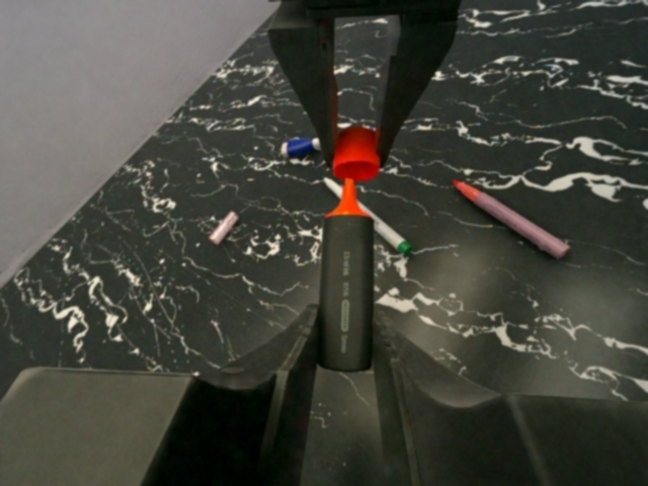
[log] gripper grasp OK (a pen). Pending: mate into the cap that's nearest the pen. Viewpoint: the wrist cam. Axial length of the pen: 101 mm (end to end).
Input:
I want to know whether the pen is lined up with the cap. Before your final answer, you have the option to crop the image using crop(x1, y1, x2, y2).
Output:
crop(290, 120, 400, 230)
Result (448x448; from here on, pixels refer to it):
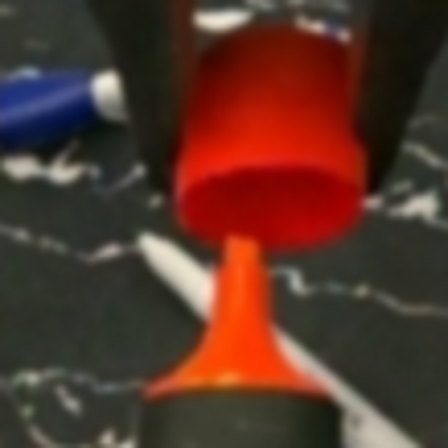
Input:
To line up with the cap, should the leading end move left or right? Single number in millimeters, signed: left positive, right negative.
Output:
-4
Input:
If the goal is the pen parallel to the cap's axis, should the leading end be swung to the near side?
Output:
no
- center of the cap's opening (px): (269, 208)
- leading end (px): (242, 236)
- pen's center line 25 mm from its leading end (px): (238, 398)
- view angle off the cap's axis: 43 degrees
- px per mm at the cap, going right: 7.1
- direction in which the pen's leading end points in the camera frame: [0.05, -0.93, 0.37]
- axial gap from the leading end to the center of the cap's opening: 6 mm
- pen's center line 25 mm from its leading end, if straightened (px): (237, 376)
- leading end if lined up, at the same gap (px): (268, 237)
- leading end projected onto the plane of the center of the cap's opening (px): (244, 208)
